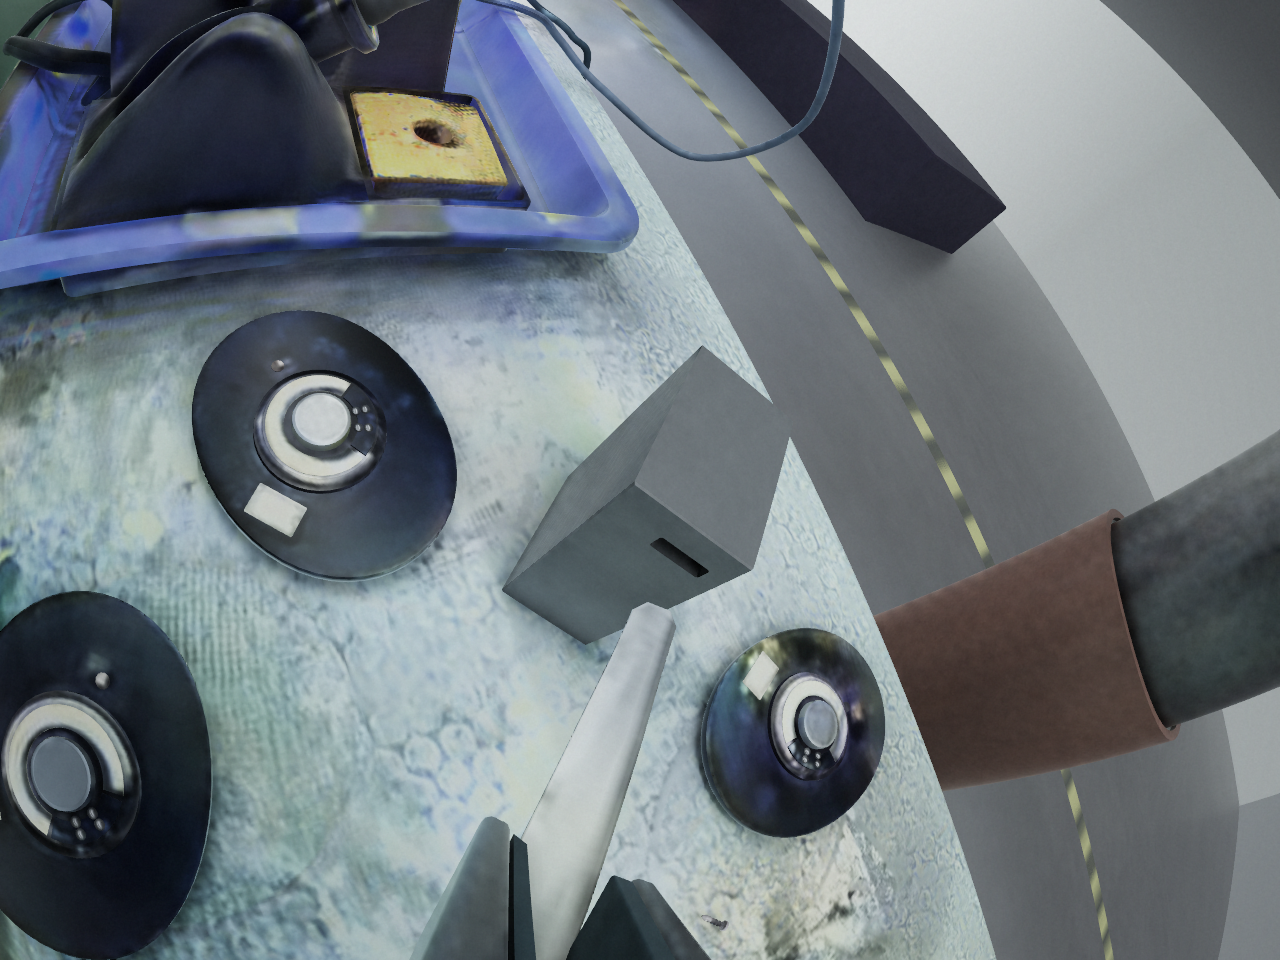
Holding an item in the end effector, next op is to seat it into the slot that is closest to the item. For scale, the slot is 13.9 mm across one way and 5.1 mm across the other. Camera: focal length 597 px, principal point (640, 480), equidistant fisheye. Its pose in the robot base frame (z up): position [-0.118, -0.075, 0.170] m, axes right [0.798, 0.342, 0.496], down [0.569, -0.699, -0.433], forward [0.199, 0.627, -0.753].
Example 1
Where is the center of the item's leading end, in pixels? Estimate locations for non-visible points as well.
(657, 609)

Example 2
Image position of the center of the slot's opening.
(679, 558)

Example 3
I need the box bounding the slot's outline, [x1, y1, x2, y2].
[648, 536, 710, 578]

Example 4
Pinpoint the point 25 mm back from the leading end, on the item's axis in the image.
(619, 709)

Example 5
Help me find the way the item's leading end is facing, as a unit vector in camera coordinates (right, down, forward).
[0.29, -0.57, 0.77]

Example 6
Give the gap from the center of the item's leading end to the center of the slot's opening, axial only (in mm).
14.9

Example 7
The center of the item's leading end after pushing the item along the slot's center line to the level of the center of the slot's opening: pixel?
(679, 553)

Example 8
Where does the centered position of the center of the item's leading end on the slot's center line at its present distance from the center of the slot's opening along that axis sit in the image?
(657, 613)

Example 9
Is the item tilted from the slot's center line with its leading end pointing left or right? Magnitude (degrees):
1 degree left

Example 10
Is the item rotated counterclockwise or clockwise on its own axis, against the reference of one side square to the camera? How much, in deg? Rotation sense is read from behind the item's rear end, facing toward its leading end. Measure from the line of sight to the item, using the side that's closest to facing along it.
2 degrees clockwise

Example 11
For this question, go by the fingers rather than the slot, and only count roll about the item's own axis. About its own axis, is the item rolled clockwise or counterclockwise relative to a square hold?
counterclockwise

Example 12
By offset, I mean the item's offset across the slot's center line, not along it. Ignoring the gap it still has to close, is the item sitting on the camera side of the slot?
Yes

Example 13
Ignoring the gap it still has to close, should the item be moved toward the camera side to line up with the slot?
No

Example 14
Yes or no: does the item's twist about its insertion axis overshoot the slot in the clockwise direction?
No

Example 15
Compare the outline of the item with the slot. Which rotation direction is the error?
Counterclockwise

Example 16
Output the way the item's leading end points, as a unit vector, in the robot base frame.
[0.06, 0.98, -0.19]

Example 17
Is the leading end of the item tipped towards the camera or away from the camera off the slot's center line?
away

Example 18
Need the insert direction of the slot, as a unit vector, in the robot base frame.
[0.00, 1.00, 0.00]

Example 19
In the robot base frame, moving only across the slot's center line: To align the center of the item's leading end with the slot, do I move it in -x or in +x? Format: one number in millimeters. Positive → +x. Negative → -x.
0.9

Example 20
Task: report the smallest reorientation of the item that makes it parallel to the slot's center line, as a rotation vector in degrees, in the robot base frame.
[11, 0, 4]
